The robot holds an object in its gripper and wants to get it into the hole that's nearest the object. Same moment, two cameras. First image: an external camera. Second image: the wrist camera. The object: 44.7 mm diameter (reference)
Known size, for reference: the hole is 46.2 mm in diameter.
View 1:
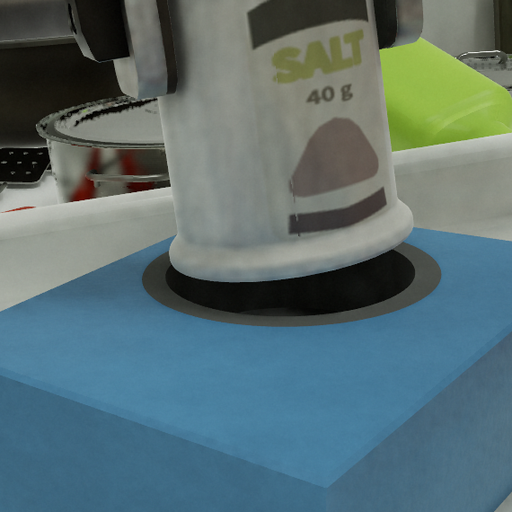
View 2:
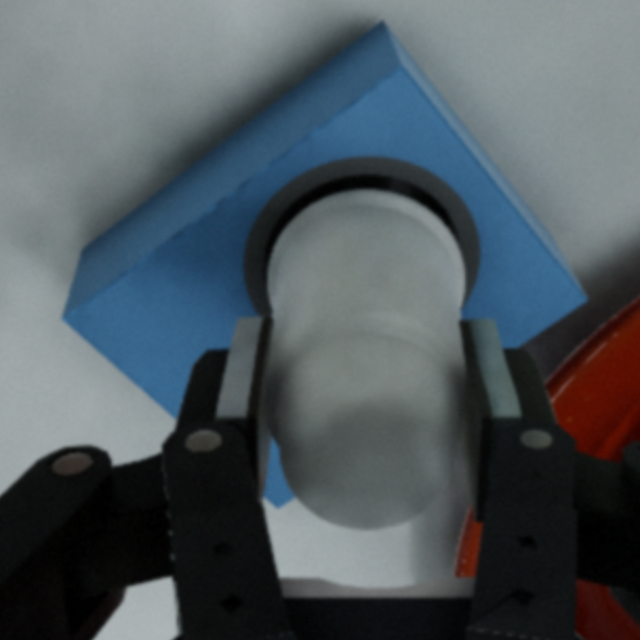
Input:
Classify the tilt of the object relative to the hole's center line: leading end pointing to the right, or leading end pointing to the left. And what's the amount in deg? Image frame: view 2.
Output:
5° right

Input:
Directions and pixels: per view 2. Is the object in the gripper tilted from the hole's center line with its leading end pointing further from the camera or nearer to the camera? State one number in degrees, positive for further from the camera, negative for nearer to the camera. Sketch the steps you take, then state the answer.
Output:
If it were straight, the object would be seen about 31° from end-on
It's seen about 26° from end-on
Its tail end leans 31 - 26 = 5° nearer to the camera, so its leading end points further from the camera
So: 5
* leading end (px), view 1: (289, 244)
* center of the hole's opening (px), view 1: (287, 270)
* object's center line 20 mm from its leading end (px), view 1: (274, 138)
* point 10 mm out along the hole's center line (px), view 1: (287, 219)
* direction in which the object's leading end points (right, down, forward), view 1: [0.20, 0.92, 0.33]
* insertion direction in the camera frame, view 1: [0.08, 0.91, 0.40]
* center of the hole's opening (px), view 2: (363, 264)
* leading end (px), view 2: (366, 278)
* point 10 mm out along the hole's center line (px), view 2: (368, 286)
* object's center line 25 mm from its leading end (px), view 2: (366, 331)
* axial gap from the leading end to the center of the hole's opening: 5.3 mm
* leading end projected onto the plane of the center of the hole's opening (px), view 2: (363, 267)
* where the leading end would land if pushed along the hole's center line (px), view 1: (289, 271)

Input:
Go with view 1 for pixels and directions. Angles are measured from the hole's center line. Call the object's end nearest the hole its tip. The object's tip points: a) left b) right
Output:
b

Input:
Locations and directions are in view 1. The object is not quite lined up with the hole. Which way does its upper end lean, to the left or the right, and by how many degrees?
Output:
To the left, 7°
